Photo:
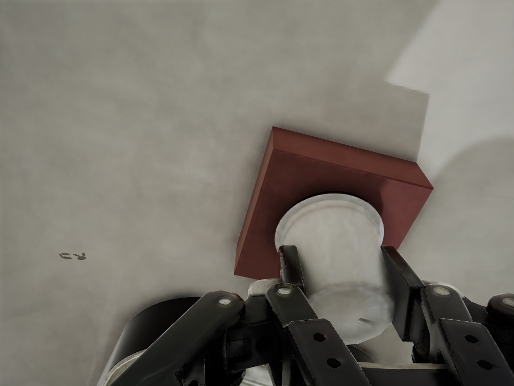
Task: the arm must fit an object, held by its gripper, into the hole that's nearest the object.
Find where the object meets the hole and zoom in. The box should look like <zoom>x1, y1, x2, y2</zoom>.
<zoom>200, 110, 410, 320</zoom>
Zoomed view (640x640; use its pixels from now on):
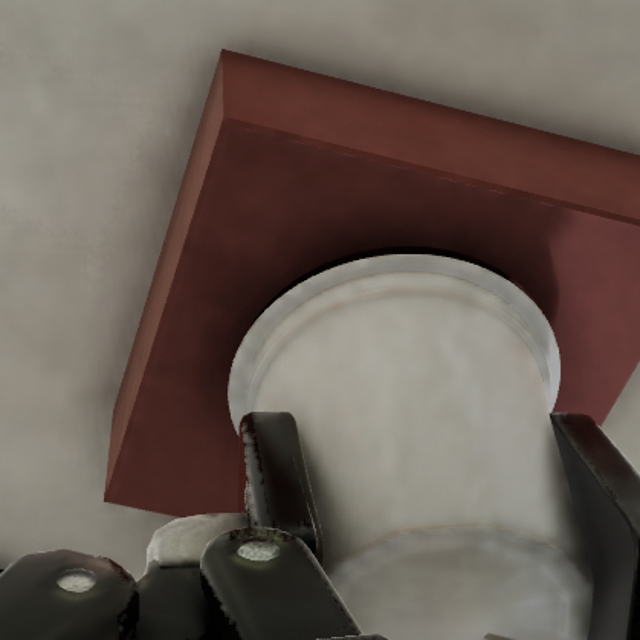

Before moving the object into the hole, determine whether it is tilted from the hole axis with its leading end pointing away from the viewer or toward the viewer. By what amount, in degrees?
Toward, 2°

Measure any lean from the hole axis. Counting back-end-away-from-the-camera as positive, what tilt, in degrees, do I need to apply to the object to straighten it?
-2 degrees

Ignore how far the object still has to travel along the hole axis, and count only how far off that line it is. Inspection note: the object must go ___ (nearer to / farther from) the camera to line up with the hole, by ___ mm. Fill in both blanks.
Farther from, 4.1 mm

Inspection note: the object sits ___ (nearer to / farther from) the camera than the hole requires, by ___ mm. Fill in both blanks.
Nearer to, 4.1 mm
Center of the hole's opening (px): x=393, y=382
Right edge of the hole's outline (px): x=556, y=351
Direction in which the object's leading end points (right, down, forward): [0.01, -0.56, 0.83]
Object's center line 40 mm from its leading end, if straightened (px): x=433, y=583
